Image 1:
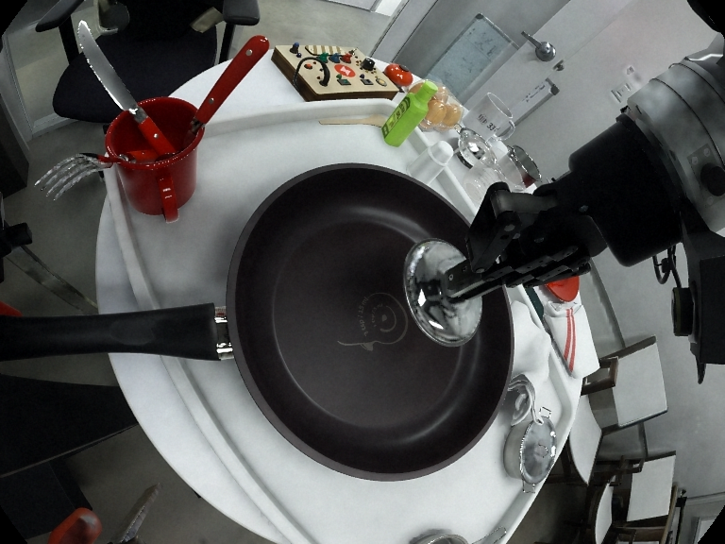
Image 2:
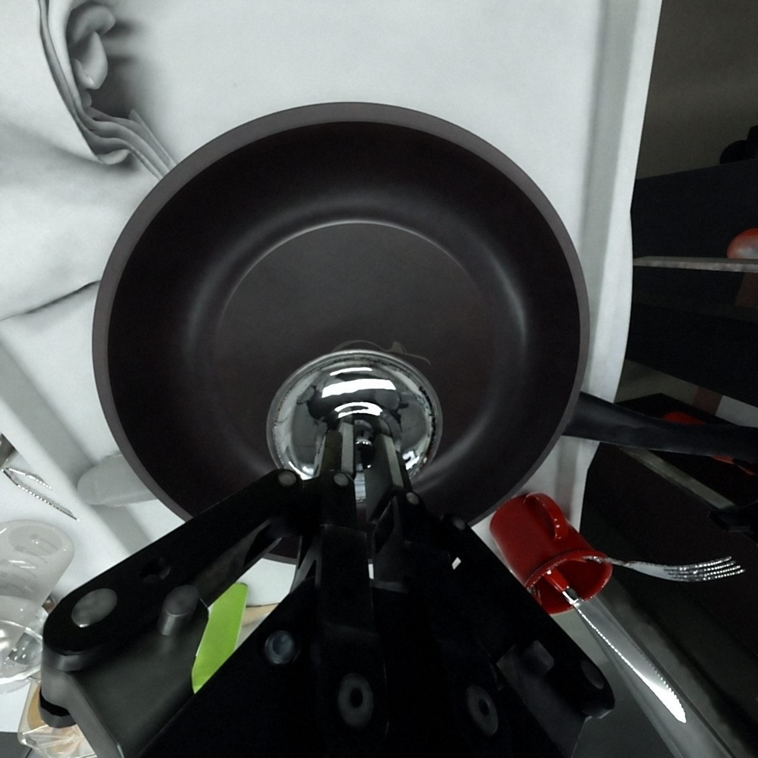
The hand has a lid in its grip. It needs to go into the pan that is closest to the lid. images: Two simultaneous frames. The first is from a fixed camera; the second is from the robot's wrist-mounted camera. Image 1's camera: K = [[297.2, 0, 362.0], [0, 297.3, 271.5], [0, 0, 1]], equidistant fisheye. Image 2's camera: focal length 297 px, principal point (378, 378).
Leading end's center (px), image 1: (445, 290)
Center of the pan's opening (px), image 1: (409, 303)
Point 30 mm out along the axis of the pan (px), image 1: (429, 293)
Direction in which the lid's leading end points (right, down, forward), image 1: [-0.50, 0.31, 0.81]
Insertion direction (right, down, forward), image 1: [-0.45, 0.36, 0.82]
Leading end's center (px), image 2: (357, 432)
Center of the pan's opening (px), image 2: (373, 405)
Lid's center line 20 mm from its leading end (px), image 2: (359, 453)
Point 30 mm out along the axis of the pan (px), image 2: (381, 430)
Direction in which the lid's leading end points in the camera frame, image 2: [-0.12, -0.33, 0.93]
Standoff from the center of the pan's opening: 34.8 mm
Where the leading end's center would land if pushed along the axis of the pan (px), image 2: (352, 402)
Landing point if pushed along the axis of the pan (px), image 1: (421, 302)
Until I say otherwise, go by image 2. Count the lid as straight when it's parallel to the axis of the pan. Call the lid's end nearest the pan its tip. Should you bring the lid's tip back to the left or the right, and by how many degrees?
The left, 2°
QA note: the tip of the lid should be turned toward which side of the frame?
Left
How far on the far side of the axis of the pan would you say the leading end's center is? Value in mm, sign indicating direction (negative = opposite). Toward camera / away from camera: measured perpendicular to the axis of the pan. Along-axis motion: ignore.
-5.8
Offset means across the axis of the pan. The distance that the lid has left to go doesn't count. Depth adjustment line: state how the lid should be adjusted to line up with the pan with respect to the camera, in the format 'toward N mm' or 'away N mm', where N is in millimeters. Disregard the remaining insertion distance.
away 5.8 mm
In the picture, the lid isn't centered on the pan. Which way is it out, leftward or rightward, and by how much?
Leftward, 13.2 mm
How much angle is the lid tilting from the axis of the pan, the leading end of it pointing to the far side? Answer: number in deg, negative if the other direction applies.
4
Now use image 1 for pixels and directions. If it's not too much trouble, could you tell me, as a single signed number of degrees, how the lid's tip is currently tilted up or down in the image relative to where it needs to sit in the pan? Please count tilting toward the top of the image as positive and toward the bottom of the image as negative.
+4°
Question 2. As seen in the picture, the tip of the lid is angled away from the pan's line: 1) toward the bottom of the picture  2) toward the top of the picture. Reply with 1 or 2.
2
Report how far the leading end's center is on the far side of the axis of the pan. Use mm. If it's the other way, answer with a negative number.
13.9
